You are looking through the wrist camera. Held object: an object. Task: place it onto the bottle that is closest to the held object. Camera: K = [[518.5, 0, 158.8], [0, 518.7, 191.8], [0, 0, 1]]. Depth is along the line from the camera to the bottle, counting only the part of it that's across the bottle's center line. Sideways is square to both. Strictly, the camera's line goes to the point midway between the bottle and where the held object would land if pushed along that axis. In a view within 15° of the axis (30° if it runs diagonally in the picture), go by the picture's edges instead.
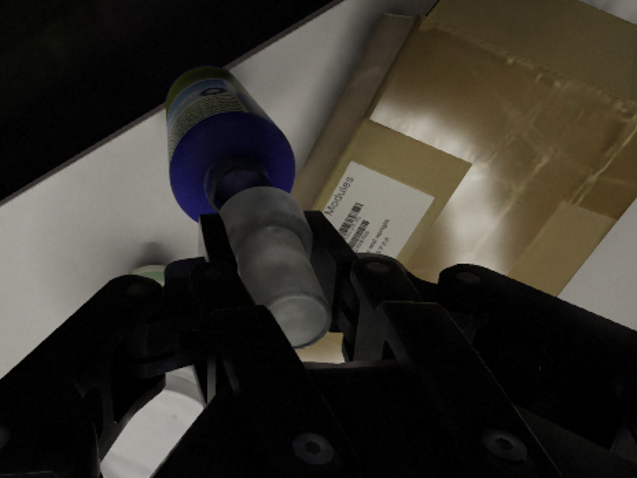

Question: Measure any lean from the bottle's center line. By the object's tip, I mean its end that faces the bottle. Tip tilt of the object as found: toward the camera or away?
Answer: As found, the tip is tilted 6° toward the camera.
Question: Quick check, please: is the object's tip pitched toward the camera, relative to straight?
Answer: Yes
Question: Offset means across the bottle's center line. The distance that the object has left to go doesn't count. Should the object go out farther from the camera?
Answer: No
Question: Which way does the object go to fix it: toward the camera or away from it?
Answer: Toward the camera, 2.6 mm.
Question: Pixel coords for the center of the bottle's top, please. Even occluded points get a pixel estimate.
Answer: [241, 195]
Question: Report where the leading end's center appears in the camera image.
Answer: [258, 225]
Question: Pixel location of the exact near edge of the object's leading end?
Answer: [243, 189]
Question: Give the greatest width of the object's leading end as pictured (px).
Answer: 90 px
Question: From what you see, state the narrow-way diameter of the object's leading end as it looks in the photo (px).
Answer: 74 px
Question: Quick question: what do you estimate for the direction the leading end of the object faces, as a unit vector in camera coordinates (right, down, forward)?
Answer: [-0.02, -0.48, 0.88]
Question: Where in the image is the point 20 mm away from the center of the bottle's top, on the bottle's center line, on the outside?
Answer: [250, 218]
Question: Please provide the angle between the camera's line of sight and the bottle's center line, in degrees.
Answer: 24°
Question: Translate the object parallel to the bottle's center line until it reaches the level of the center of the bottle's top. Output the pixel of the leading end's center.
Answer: [247, 200]
